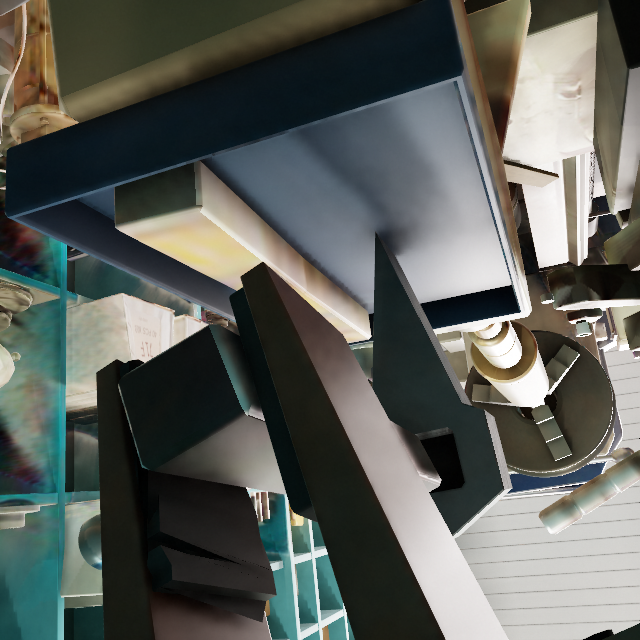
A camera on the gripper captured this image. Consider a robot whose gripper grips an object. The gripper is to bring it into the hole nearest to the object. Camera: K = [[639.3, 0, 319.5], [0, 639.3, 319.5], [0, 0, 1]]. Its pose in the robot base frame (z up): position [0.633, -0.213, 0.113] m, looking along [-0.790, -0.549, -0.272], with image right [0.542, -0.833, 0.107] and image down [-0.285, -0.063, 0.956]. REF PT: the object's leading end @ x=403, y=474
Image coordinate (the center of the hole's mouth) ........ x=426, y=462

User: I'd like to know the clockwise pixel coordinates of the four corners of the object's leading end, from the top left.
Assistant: x=365, y=464, x=417, y=433, x=445, y=484, x=390, y=515
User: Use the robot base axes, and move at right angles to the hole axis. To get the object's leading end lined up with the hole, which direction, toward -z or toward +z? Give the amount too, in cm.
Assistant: -z, 0.25 cm
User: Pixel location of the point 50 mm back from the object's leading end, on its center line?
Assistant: x=326, y=445
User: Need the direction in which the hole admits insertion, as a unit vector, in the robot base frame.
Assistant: [-0.59, -0.81, 0.00]
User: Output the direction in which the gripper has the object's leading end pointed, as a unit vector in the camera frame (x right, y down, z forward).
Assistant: [0.42, 0.32, 0.85]
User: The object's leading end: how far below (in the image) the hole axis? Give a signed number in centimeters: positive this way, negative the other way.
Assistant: +0.30
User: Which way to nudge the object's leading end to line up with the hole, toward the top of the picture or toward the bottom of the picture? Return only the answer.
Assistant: Up
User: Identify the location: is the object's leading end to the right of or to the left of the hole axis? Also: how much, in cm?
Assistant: Left, 0.46 cm
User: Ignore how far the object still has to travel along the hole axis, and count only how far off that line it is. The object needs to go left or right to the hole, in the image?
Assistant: Right
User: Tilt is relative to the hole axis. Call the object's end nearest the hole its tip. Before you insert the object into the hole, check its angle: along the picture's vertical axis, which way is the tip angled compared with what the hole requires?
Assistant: Down
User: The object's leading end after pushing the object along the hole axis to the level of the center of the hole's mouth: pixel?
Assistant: x=410, y=474
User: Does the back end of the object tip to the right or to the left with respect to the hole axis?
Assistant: Left
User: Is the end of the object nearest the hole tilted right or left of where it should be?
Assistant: right
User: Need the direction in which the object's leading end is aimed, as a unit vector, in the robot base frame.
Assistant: [-0.54, -0.83, 0.12]
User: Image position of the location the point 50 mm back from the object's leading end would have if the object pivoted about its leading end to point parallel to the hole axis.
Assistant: x=342, y=474
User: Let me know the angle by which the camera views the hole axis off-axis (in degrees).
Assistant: 12 degrees
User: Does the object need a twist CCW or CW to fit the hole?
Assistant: It needs an 18° twist CW.
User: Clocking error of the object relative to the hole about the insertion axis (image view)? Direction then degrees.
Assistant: CCW 18 deg
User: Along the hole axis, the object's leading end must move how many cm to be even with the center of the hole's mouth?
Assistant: Unclear when looking along the axis: about 0.00 to 1.70 cm. A look from the side would help.
